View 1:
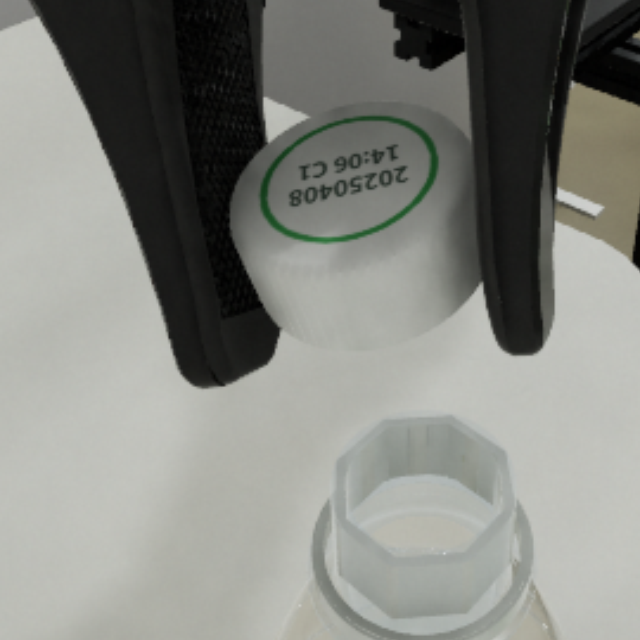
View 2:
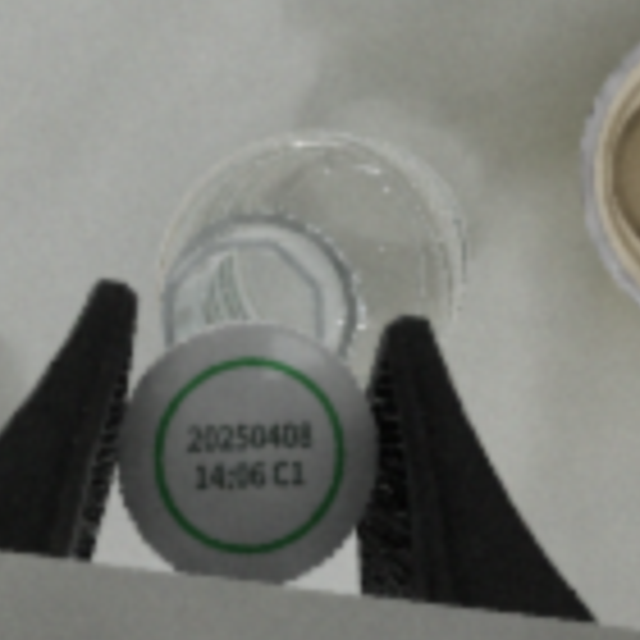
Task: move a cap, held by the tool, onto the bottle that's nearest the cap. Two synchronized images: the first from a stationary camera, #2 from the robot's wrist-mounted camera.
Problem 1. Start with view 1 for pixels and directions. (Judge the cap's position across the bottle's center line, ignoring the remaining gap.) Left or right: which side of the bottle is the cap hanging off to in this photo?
left

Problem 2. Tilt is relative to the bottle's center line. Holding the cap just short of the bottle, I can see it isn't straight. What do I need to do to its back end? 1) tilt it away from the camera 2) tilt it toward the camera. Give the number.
1

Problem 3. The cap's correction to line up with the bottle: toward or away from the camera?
Toward

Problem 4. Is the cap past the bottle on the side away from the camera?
Yes

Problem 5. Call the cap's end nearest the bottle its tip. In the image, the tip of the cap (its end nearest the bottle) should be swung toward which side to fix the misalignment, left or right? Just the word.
left

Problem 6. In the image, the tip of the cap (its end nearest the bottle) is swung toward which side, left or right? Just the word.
right
